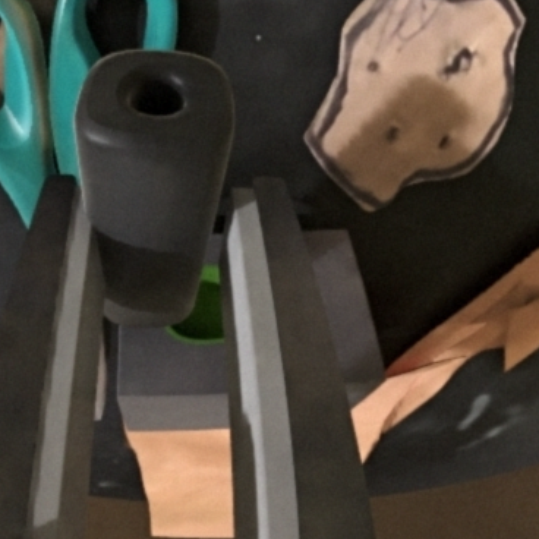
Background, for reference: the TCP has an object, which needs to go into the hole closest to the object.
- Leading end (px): (147, 287)
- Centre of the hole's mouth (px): (209, 302)
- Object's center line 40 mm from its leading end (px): (157, 145)
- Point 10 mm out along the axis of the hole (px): (213, 279)
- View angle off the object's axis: 24.5°
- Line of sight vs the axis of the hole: 28.8°
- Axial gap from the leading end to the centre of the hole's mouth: 17 mm
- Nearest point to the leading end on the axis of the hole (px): (216, 261)
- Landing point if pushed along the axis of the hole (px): (149, 325)
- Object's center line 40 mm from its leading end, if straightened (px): (136, 122)
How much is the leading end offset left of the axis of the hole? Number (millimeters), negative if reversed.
13
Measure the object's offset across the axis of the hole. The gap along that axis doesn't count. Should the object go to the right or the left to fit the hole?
It should go to the right.
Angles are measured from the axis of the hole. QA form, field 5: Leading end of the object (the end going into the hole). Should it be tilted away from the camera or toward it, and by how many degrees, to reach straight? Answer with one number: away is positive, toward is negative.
-5.4°
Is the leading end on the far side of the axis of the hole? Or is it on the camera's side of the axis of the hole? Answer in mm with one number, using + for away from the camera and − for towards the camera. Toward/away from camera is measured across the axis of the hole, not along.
-7
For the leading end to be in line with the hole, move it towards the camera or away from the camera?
Away
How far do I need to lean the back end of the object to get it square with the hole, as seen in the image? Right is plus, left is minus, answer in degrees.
-4.3°
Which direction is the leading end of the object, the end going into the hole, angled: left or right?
left
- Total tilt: 6.9°
